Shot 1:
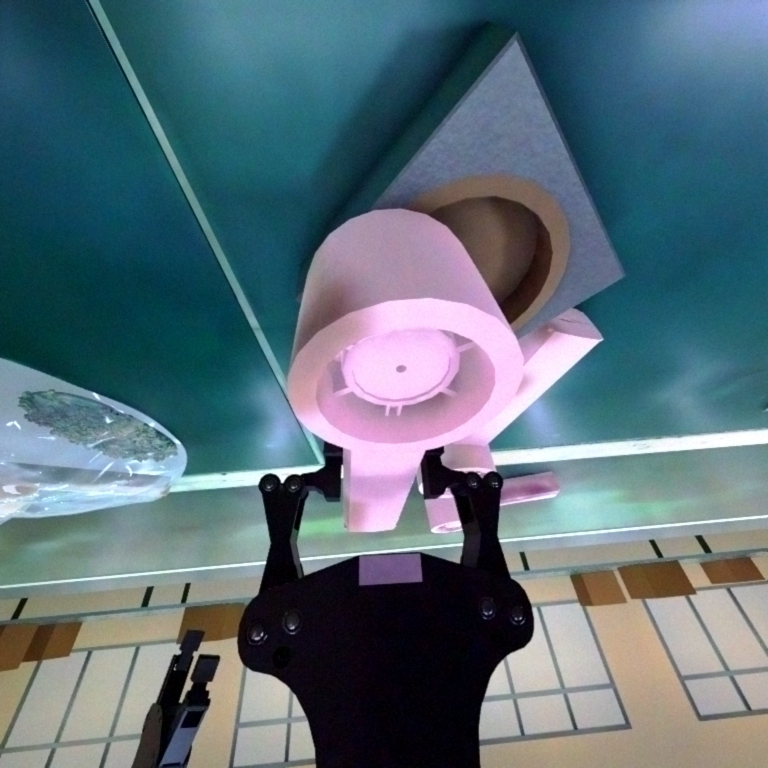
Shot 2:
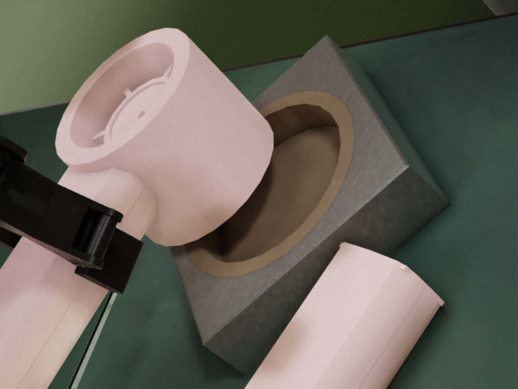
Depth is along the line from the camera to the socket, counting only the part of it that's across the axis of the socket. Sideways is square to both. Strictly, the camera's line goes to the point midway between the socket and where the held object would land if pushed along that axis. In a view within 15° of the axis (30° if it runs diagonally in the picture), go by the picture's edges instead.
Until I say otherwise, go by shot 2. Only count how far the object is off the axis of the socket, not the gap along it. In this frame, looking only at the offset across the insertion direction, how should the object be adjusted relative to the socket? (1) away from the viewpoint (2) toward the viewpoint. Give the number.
2

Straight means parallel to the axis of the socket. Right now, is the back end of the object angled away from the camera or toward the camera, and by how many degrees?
Away from the camera, 2.4 degrees

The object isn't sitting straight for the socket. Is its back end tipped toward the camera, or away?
Away

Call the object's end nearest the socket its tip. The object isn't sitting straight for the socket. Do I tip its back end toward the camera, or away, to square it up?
Toward

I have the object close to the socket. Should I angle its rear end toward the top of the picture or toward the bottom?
Bottom

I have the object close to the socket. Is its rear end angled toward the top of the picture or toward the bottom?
Top

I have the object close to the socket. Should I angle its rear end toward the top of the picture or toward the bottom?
Bottom

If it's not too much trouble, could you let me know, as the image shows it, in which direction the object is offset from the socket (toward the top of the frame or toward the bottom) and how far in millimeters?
Toward the bottom of the frame, 12.5 mm

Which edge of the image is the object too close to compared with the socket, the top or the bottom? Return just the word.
bottom

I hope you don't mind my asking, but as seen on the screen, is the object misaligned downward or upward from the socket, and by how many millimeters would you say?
Downward, 12.5 mm
